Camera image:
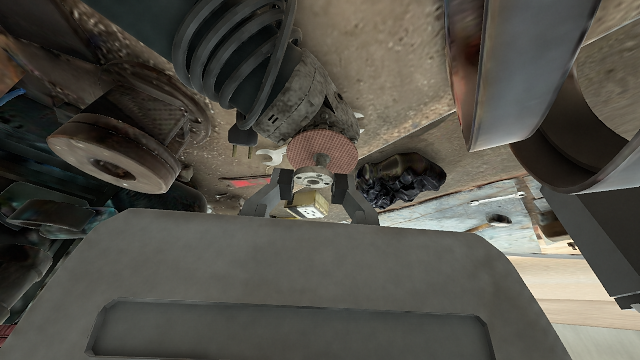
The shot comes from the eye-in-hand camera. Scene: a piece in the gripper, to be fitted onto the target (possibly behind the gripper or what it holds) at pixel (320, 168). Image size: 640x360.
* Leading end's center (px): (313, 174)
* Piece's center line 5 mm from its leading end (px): (313, 180)
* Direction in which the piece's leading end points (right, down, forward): [0.06, -0.92, 0.39]
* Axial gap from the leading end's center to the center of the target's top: 14.8 mm
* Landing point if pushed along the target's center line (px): (315, 160)
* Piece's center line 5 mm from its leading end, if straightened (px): (313, 180)
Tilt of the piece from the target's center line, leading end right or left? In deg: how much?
Left, 3°
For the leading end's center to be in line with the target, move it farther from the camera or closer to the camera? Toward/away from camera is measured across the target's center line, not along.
Farther
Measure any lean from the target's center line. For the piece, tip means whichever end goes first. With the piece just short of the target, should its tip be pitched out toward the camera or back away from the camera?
Back away from the camera
